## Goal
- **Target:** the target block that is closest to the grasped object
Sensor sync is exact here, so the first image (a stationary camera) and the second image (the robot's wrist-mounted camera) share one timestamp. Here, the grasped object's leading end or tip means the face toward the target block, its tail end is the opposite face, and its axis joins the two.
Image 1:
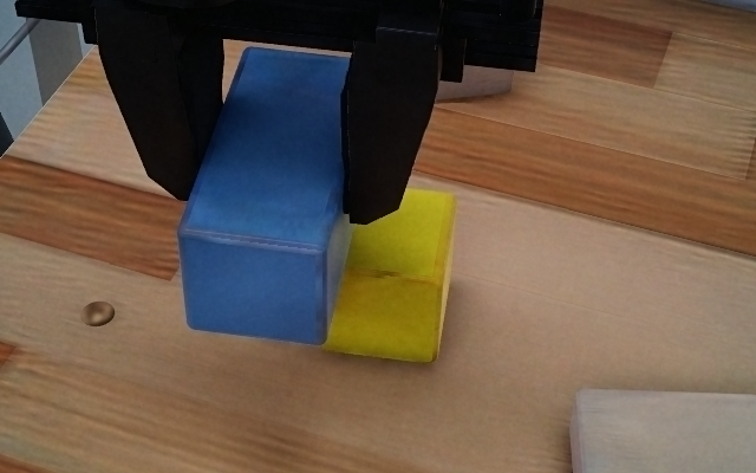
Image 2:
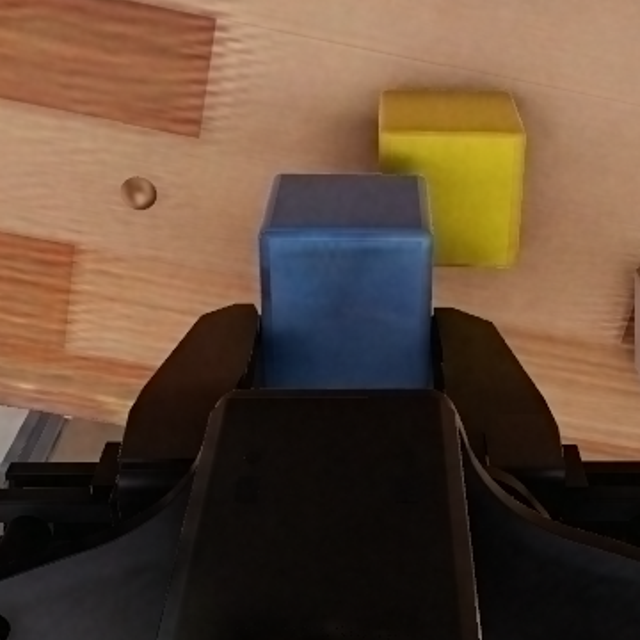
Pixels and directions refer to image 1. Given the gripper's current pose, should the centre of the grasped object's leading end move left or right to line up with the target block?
right

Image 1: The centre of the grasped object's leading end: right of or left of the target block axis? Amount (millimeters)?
left, 23.3 mm

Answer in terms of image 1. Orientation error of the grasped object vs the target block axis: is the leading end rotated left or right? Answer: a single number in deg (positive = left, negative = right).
1

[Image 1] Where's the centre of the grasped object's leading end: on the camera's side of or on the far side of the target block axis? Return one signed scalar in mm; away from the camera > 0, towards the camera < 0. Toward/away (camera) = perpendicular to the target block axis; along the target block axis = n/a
-15.0

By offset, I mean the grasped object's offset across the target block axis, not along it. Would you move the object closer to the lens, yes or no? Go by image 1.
No

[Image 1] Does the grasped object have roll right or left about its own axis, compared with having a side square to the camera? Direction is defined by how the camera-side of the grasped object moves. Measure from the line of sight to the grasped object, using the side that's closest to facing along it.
left
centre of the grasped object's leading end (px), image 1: (284, 237)
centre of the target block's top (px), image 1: (387, 227)
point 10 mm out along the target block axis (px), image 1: (388, 196)
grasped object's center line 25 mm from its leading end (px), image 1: (281, 151)
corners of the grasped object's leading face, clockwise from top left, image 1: (249, 140), (372, 155), (325, 350), (185, 331)
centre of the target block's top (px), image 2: (450, 203)
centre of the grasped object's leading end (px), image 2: (350, 312)
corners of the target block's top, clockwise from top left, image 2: (380, 130), (527, 133), (516, 271), (378, 269)
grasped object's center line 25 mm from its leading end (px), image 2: (347, 378)
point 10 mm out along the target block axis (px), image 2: (453, 223)
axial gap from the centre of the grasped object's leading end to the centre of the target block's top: 12.1 mm
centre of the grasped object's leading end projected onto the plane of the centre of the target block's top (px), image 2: (352, 284)
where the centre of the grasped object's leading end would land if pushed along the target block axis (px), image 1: (286, 275)
